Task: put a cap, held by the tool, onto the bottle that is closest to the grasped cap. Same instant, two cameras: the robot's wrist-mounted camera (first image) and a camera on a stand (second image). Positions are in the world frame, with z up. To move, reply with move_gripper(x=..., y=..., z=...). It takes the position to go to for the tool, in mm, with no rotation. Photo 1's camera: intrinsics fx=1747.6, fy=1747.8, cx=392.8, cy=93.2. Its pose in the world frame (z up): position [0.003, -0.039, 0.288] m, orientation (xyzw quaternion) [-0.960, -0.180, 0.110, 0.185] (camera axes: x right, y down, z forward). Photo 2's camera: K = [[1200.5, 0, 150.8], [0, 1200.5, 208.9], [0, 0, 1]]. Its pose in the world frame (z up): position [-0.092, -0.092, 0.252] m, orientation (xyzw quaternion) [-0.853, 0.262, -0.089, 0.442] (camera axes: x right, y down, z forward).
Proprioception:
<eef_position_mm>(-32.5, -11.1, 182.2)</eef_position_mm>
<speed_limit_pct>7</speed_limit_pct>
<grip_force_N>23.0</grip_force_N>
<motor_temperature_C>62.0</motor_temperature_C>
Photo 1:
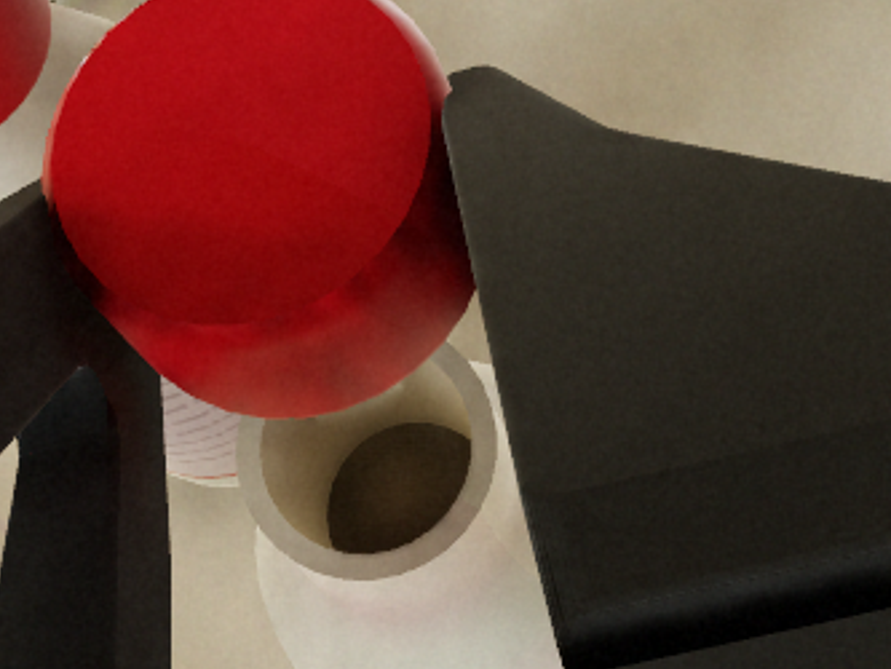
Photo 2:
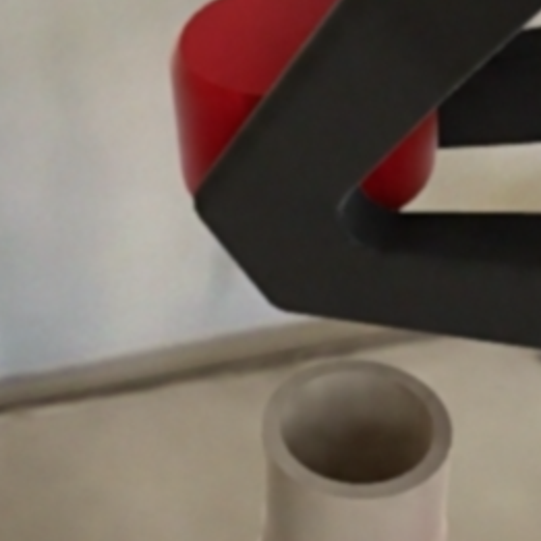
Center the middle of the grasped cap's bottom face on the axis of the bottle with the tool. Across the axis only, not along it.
move_gripper(x=-30.8, y=-17.7, z=182.2)
